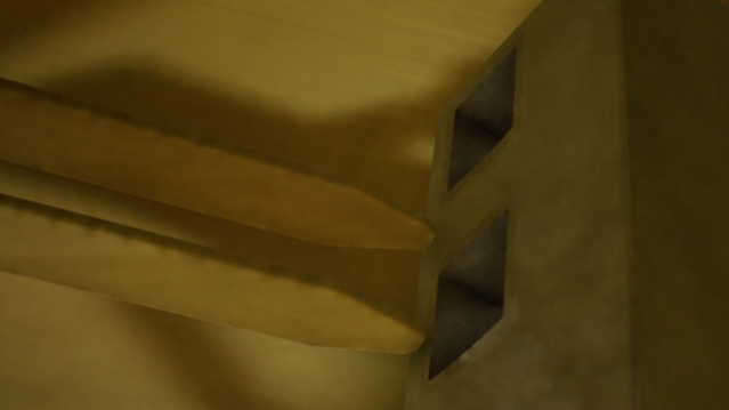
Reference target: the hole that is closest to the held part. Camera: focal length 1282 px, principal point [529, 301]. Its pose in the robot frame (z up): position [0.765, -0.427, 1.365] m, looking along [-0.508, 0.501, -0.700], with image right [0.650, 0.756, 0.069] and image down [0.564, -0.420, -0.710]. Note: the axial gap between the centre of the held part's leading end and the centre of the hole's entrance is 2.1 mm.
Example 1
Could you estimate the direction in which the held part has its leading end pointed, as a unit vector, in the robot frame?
[0.57, 0.75, -0.34]

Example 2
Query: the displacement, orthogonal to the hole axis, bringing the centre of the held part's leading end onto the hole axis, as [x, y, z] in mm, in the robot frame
[10.1, -1.2, 8.3]

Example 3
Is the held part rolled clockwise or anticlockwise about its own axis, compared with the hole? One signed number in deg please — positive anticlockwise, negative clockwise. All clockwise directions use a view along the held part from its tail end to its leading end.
-9

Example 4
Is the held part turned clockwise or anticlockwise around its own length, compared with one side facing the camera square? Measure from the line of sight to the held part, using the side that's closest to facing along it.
anticlockwise

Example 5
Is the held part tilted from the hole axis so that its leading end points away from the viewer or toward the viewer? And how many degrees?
7° toward

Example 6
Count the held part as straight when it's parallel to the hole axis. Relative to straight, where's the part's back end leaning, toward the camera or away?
It's leaning away from the camera.

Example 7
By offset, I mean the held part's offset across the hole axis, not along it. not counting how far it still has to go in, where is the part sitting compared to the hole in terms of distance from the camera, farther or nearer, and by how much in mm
farther, 12.9 mm
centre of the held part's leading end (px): [426, 287]
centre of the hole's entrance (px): [468, 293]
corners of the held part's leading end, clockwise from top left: [438, 220], [428, 336], [414, 356], [424, 241]
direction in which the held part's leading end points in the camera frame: [0.91, 0.24, 0.33]
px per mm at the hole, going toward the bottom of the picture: 6.0
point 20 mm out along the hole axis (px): [368, 238]
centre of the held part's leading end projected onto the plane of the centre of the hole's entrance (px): [436, 292]
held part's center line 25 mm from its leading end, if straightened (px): [303, 220]
